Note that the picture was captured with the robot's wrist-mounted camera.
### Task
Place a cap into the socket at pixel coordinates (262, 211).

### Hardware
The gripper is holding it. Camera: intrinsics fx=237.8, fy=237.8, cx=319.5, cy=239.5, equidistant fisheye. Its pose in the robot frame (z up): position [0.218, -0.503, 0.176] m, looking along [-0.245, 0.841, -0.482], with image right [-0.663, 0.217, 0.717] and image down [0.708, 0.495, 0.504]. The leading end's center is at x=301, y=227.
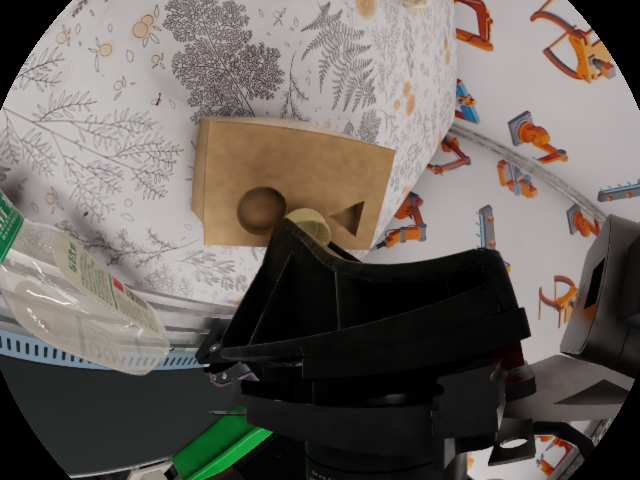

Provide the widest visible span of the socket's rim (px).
51 px
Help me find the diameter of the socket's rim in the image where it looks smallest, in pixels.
48 px
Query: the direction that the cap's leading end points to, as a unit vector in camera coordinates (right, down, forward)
[-0.32, -0.60, 0.73]
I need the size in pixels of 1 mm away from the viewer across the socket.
1.5
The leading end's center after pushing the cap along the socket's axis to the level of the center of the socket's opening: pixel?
x=299, y=224
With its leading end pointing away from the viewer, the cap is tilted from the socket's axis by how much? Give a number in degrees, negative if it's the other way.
-12
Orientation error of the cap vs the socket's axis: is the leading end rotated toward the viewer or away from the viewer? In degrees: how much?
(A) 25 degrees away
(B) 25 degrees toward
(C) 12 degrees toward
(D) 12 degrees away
C
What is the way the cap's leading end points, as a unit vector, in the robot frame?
[-0.39, 0.25, -0.88]
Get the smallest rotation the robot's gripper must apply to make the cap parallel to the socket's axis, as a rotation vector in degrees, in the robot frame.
[11, -1, -5]
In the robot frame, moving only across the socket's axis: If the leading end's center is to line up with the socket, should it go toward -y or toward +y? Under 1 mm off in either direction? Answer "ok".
-y
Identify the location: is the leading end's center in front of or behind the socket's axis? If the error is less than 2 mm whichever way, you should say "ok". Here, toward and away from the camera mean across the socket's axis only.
behind
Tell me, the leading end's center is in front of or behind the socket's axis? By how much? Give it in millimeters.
behind, 16.8 mm
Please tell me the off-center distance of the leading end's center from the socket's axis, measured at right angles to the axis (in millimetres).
25.8 mm
